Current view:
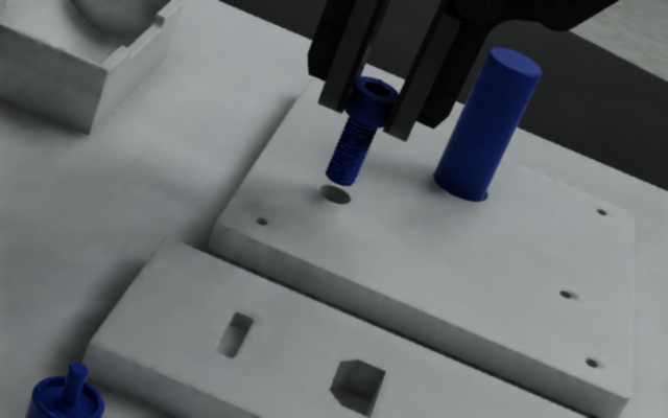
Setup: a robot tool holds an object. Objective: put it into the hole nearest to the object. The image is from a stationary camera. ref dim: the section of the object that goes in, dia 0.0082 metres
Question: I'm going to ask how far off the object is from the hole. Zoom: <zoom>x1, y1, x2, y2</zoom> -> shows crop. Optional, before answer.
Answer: <zoom>250, 60, 440, 250</zoom>
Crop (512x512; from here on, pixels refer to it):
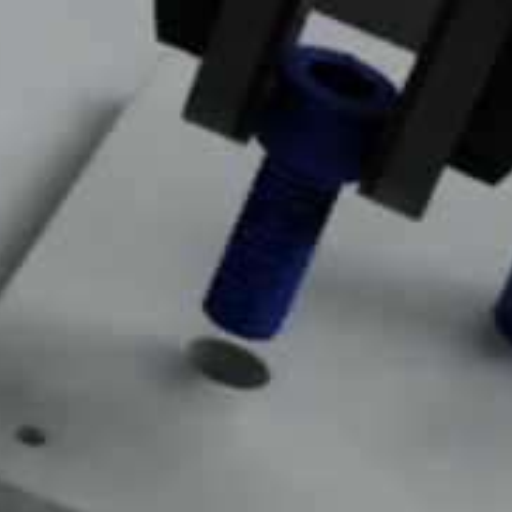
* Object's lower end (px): (239, 319)
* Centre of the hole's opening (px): (226, 362)
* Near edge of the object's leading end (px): (232, 338)
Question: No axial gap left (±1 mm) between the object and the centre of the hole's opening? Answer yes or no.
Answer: No
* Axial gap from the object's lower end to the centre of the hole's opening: 5.8 mm
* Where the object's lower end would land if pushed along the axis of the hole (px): (220, 367)
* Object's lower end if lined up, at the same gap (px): (246, 314)
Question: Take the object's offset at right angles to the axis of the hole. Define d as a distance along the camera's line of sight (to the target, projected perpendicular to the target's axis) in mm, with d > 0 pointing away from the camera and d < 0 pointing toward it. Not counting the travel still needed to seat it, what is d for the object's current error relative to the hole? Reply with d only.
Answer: -1.6
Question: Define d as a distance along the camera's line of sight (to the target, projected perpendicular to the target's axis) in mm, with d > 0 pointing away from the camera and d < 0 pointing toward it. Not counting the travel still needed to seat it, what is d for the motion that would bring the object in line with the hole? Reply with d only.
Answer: 1.6
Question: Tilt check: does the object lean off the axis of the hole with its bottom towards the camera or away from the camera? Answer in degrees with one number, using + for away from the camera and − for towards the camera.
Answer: 2
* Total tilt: 2°
